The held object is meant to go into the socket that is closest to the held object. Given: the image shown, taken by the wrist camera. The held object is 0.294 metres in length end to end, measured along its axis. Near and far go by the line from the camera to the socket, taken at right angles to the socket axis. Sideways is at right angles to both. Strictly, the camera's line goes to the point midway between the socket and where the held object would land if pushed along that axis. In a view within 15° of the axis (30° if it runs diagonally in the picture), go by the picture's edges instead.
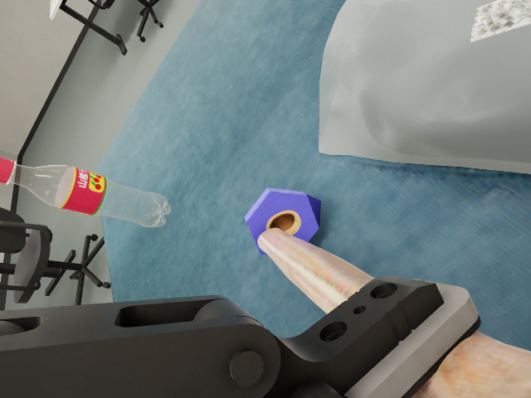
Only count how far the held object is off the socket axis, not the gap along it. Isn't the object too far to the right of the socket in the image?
No

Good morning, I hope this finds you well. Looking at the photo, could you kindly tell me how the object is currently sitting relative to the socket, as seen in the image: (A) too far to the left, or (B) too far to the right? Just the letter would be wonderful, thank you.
A

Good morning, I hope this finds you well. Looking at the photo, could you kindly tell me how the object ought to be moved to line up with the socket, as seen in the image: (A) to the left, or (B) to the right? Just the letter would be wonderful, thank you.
B

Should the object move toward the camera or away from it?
toward

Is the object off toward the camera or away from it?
away

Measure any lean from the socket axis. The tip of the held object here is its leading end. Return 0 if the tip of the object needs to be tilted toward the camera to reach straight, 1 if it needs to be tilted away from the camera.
0
